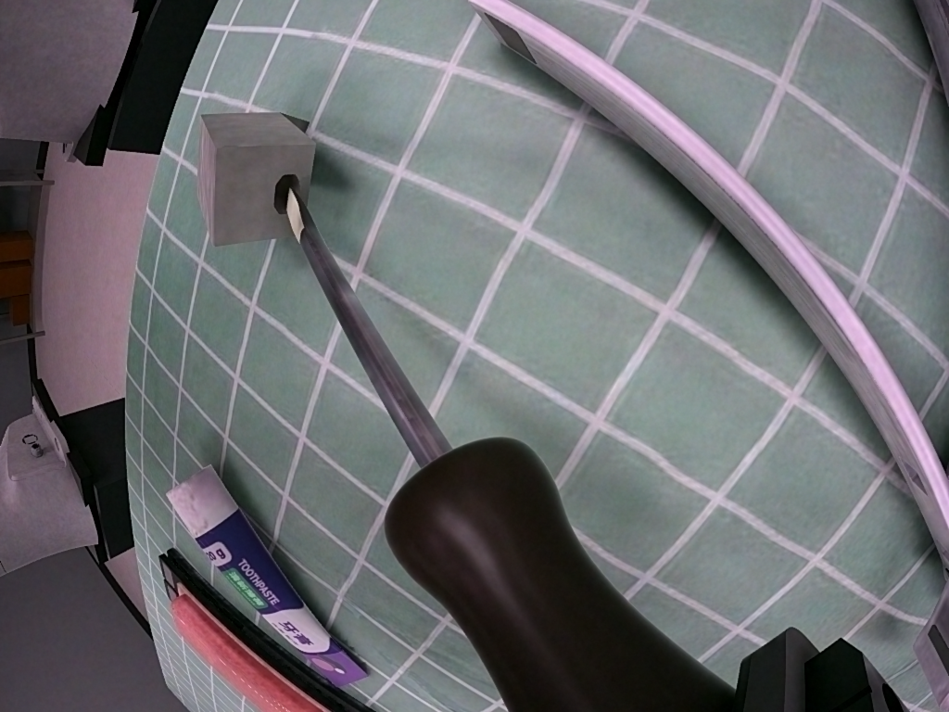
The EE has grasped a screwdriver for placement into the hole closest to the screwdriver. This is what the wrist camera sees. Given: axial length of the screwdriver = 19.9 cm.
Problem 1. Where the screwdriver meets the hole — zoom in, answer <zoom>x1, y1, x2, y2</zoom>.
<zoom>250, 160, 350, 260</zoom>
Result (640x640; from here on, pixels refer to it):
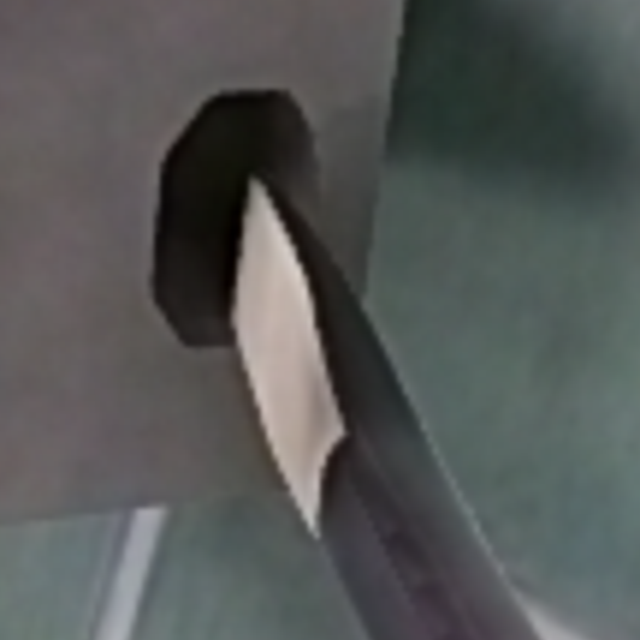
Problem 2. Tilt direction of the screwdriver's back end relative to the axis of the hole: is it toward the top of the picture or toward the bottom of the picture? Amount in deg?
up, 3°
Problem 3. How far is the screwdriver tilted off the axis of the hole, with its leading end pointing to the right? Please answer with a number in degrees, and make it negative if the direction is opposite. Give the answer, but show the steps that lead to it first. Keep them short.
Leading end at (250,249)
30 mm back along its center line: (400,541)
If it were straight, that would be at (469,544)
The difference has a component of 64.6 px to the left
At about 25.44 px/mm, that's 64.6 / 25.44 = 2.5 mm
Its back end leans asin(2.5 / 30) = 5° that way, so its leading end points to the right
Answer: 5
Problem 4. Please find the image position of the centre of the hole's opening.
(235,221)
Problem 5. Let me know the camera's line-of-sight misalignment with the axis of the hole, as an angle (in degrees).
28°
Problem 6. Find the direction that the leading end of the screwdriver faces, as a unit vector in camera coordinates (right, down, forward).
[-0.52, -0.64, 0.57]
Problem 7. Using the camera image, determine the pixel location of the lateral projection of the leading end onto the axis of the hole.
(252,243)
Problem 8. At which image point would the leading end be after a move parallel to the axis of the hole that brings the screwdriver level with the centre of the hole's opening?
(233,226)
